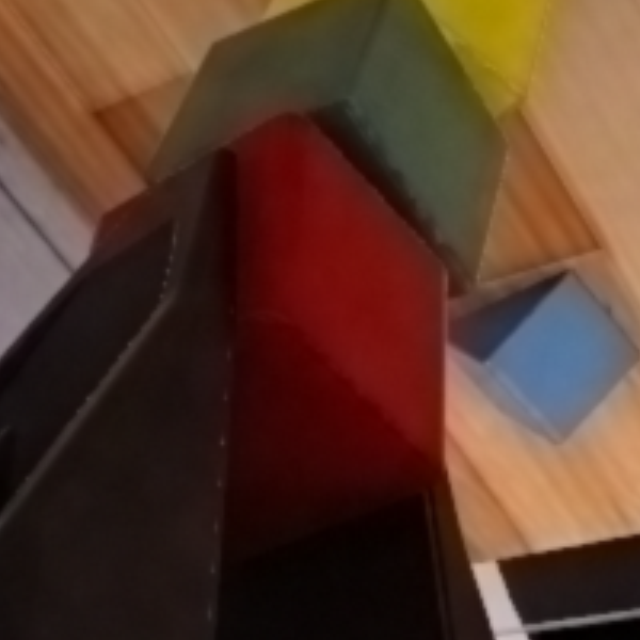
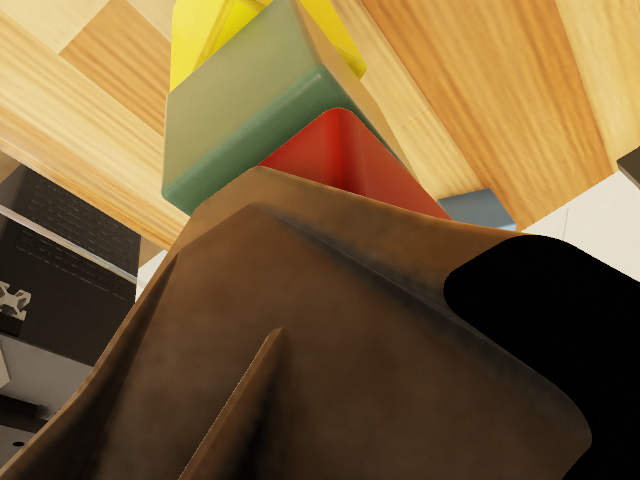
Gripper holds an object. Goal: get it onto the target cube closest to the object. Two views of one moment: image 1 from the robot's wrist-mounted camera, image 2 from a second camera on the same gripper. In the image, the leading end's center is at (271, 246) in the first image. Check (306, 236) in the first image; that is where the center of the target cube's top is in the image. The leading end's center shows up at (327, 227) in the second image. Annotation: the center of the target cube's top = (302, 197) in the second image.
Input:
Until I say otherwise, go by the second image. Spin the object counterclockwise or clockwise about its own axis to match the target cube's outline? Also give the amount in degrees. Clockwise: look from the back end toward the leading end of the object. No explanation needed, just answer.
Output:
5° clockwise
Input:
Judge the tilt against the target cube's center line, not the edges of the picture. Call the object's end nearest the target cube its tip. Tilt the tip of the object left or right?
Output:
Left
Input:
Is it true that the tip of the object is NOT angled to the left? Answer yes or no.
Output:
yes
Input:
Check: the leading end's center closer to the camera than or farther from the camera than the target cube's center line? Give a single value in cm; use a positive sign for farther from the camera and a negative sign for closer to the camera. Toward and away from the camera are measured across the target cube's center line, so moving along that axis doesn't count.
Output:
0.3
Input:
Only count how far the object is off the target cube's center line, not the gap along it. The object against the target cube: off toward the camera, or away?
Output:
away
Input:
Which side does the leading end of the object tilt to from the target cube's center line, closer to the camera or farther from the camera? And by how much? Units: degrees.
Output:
3° farther
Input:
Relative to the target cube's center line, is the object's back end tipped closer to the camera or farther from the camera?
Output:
Closer
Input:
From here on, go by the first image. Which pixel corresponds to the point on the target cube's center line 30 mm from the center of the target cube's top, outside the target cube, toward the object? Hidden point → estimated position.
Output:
(233, 428)
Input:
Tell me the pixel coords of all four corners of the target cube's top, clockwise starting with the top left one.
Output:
(134, 178), (348, 97), (479, 297), (270, 355)
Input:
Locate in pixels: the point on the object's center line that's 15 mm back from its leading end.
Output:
(259, 345)
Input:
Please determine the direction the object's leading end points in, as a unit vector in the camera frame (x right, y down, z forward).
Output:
[0.10, -0.72, 0.69]
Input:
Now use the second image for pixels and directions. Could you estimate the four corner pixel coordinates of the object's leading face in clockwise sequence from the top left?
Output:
(183, 221), (340, 95), (467, 233), (319, 315)
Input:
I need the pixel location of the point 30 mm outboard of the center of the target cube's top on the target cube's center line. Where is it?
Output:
(348, 376)
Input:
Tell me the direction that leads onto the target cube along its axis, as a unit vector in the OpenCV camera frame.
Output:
[-0.19, -0.69, 0.69]
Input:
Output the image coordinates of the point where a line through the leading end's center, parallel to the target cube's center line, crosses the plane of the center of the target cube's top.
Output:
(321, 205)
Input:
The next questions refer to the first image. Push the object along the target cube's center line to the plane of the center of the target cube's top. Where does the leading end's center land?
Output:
(283, 218)
